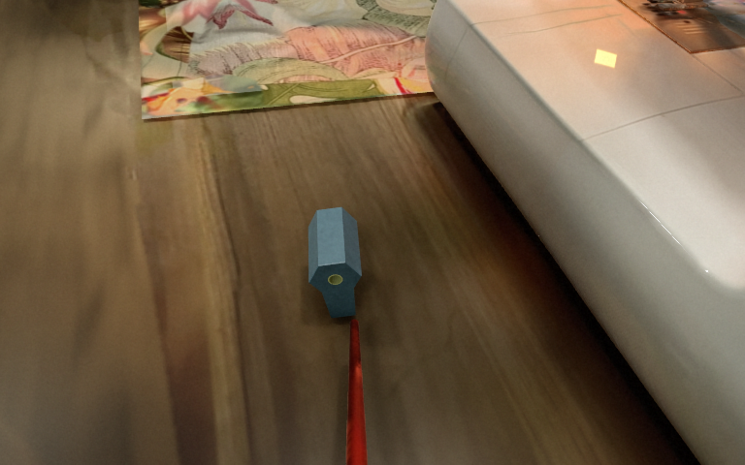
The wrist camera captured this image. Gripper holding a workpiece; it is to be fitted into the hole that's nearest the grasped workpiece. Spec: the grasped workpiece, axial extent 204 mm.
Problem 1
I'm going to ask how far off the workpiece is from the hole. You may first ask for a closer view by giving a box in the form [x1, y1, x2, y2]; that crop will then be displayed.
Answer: [260, 250, 410, 400]
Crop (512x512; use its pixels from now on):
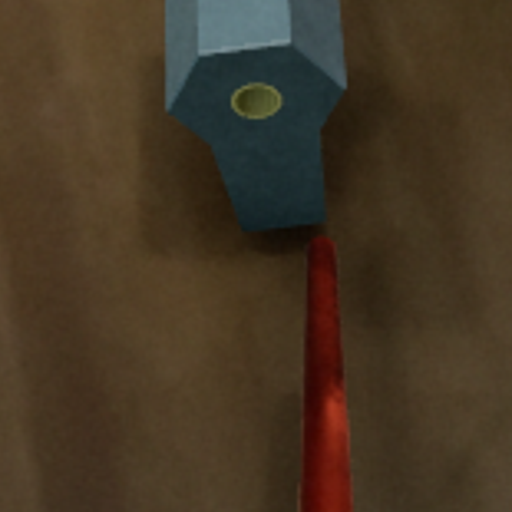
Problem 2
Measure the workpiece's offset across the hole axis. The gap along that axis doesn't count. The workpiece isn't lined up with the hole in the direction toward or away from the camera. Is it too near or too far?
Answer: Too far
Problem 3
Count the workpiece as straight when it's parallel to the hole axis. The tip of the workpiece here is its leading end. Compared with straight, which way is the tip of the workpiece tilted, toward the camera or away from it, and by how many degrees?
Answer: Away from the camera, 17°
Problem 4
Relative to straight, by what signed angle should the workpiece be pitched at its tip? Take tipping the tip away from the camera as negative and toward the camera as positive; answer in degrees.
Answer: +17°
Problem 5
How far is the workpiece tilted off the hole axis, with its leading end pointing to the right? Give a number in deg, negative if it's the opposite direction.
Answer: +3
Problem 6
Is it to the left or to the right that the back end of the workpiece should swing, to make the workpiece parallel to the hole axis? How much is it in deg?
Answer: 3° right
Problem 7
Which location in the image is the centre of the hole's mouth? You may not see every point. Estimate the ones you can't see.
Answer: (256, 101)
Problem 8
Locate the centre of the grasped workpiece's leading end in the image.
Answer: (321, 244)
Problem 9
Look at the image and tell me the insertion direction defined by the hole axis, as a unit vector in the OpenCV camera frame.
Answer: [-0.08, -0.70, 0.71]
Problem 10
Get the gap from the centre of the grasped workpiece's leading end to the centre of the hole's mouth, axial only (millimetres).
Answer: 20.3
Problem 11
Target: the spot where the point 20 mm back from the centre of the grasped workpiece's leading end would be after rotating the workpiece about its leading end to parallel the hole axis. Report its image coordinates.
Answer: (332, 394)
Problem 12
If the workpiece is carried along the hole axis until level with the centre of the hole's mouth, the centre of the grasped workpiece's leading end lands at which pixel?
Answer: (311, 110)
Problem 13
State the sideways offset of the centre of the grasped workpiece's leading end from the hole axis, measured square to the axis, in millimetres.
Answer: 6.9
